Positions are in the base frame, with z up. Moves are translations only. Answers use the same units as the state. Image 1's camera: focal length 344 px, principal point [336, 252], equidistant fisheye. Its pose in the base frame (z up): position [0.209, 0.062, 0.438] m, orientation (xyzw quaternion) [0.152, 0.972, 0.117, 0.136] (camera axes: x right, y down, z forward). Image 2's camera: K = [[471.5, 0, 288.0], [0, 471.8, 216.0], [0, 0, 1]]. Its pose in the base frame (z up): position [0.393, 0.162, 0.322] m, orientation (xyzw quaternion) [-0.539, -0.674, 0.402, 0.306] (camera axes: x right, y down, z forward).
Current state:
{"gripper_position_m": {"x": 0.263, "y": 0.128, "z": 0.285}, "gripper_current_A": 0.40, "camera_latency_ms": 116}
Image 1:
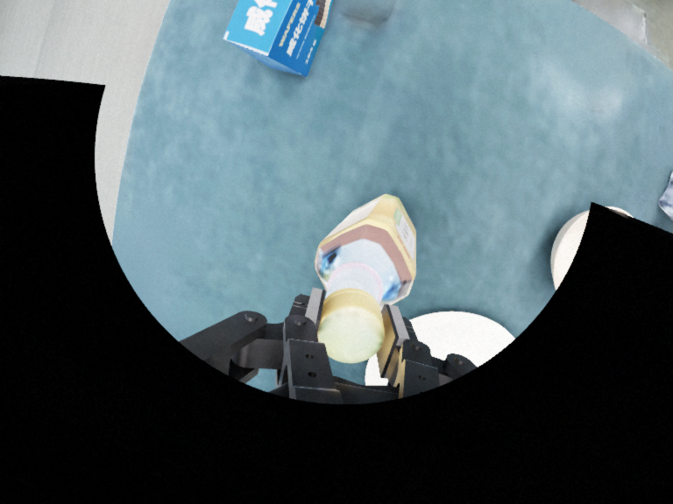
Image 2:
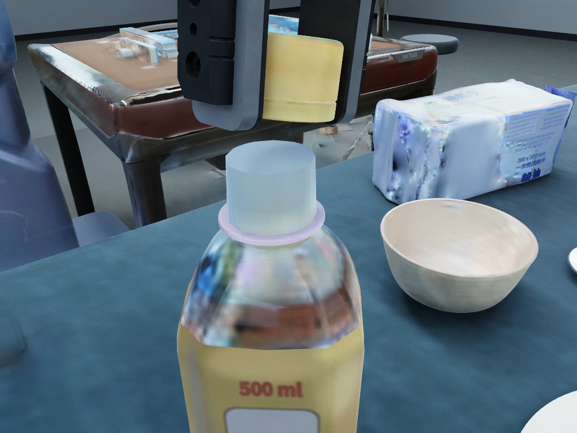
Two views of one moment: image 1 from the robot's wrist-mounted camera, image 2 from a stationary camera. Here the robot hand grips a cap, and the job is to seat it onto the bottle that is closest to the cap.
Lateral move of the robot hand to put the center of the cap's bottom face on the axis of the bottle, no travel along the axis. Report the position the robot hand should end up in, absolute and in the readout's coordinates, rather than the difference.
{"x": 0.265, "y": 0.125, "z": 0.285}

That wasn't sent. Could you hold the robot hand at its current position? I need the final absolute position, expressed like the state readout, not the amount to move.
{"x": 0.263, "y": 0.128, "z": 0.285}

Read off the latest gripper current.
0.40 A
